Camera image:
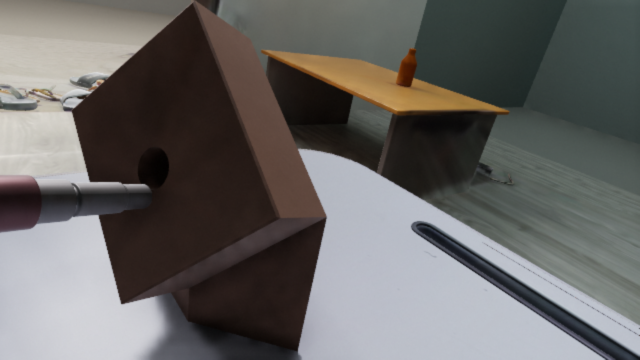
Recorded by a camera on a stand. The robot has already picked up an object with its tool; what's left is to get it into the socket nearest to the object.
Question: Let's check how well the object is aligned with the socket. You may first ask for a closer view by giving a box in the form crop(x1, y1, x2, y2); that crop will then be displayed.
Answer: crop(0, 70, 210, 280)
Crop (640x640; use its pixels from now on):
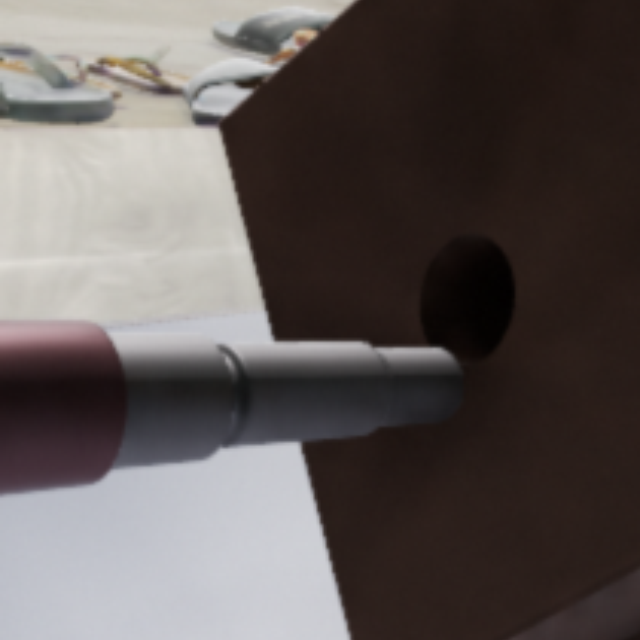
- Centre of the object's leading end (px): (445, 384)
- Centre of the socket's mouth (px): (466, 299)
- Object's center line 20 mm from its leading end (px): (251, 394)
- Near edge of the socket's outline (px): (514, 303)
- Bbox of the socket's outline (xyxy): [419, 234, 514, 365]
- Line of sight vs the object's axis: 53.6°
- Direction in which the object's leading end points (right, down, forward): [0.48, -0.01, 0.88]
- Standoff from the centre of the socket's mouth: 3.2 mm
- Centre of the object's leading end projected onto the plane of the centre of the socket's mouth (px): (469, 385)

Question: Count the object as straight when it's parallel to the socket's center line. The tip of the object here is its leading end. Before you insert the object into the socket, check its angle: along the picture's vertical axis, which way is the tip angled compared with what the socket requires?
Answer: Up

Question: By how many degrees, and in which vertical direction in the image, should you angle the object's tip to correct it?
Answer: 5.1° down

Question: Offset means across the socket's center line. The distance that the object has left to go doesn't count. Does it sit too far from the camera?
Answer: No.

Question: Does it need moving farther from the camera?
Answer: Yes.

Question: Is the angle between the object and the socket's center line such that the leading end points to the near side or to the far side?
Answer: Near side

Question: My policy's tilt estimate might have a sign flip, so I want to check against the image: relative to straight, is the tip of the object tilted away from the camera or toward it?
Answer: The tip is tilted toward the camera.
